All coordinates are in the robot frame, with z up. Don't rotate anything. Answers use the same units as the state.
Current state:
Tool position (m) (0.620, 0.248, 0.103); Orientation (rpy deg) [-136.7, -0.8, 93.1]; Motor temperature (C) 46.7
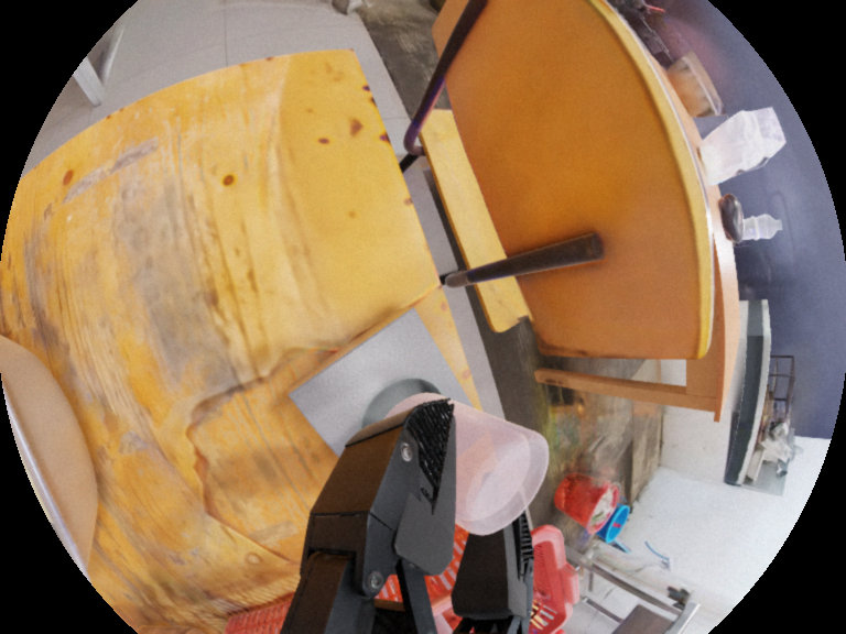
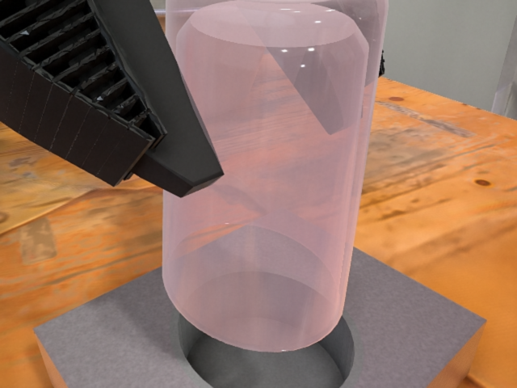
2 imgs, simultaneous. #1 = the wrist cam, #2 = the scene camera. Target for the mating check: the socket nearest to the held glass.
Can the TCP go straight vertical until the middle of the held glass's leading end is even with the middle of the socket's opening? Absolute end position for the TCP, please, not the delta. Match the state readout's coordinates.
(0.620, 0.248, 0.079)
